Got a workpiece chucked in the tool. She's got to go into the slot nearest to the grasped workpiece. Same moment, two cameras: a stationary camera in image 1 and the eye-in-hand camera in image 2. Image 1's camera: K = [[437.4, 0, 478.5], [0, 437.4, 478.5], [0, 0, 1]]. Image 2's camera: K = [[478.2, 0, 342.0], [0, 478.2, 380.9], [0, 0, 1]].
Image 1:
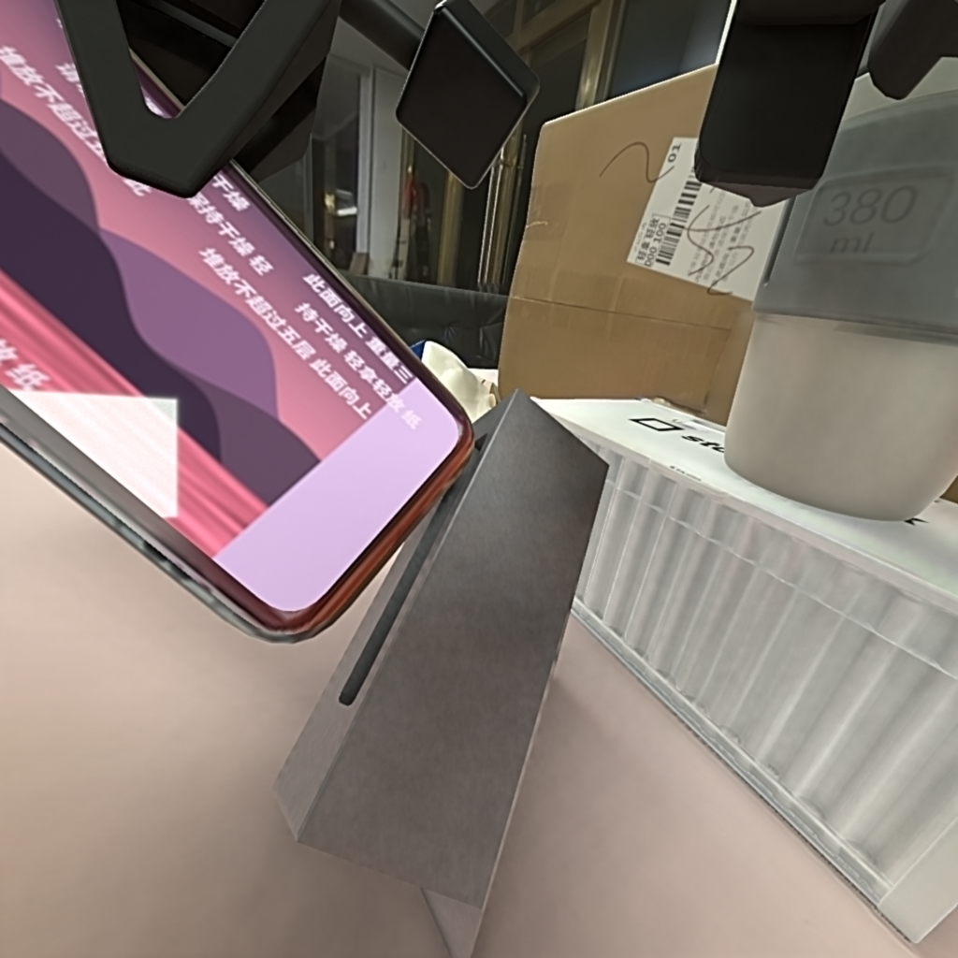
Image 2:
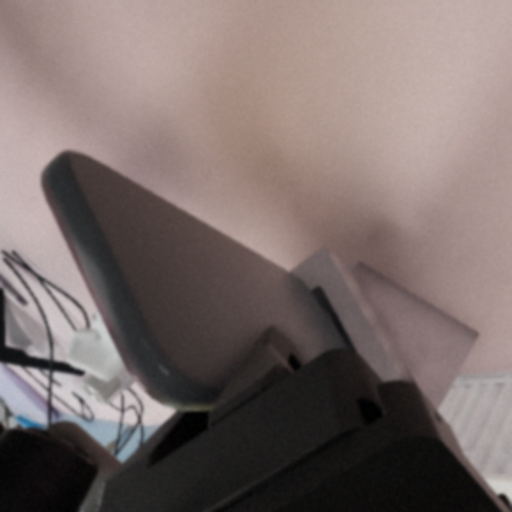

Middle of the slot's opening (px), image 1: (424, 546)
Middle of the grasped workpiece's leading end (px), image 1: (407, 535)
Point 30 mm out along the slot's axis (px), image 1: (323, 481)
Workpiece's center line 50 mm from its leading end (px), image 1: (249, 385)
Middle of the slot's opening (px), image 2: (340, 341)
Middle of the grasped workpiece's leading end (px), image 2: (331, 340)
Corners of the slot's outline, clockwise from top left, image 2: (304, 295), (319, 284), (380, 394), (362, 405)
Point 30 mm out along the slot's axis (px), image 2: (317, 326)
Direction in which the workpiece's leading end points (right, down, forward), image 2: [0.32, 0.03, 0.95]
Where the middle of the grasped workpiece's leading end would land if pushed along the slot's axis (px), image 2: (335, 343)
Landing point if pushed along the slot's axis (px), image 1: (427, 548)
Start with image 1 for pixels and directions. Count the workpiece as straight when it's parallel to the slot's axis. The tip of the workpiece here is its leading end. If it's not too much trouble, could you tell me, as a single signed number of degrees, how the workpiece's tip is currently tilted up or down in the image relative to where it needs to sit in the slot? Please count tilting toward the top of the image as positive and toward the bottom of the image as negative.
-10°
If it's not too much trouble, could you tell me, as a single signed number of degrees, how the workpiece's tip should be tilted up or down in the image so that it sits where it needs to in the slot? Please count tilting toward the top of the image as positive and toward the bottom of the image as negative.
+10°
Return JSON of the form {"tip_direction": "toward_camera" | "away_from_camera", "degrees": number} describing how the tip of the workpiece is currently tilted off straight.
{"tip_direction": "toward_camera", "degrees": 3}
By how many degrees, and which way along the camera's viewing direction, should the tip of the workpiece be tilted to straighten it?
3° away from the camera
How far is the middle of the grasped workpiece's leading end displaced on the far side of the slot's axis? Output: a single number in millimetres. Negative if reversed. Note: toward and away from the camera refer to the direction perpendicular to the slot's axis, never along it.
-2.8
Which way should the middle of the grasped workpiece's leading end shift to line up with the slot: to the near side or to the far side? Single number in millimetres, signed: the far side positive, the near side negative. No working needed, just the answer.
2.8
